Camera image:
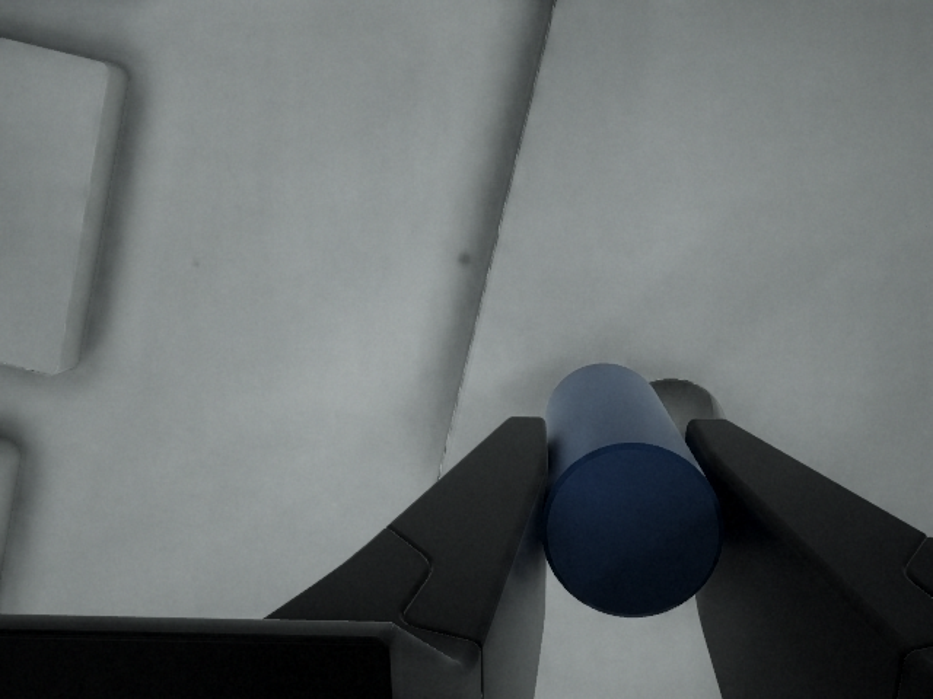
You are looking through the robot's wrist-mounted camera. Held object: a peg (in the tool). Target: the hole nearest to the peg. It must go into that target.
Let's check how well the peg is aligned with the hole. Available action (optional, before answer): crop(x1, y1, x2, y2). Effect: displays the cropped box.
crop(470, 220, 840, 590)
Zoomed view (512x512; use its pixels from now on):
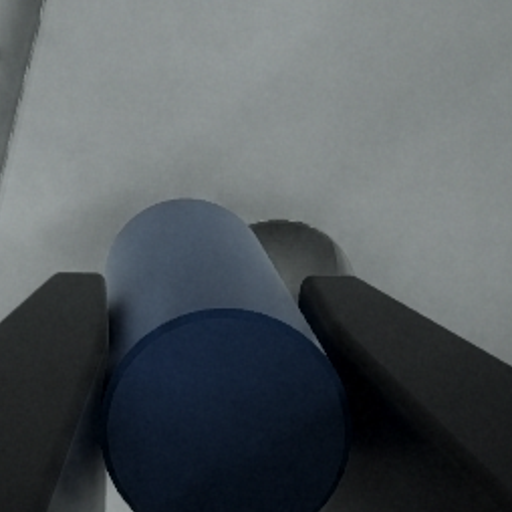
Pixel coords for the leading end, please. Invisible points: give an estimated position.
(185, 277)
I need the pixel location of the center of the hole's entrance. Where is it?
(277, 297)
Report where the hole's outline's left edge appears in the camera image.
(198, 295)
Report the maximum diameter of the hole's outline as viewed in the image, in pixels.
159
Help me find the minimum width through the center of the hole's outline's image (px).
151
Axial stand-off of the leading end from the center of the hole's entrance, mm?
Unclear from nearly end-on: roughly 2 to 19 mm. A side view would settle it.
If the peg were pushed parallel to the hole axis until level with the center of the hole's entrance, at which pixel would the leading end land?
(180, 251)
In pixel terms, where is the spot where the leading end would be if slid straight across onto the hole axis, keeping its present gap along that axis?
(291, 327)
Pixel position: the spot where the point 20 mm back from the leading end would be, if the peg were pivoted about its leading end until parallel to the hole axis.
(196, 330)
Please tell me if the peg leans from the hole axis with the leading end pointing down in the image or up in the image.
down
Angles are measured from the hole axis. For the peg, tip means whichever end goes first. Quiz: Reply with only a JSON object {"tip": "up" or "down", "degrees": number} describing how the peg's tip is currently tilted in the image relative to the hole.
{"tip": "down", "degrees": 2}
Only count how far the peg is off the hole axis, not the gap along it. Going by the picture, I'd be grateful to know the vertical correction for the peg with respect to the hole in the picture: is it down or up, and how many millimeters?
Down, 5 mm
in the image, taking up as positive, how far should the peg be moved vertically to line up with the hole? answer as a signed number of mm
-5 mm
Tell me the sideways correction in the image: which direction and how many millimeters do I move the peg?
Right, 10 mm
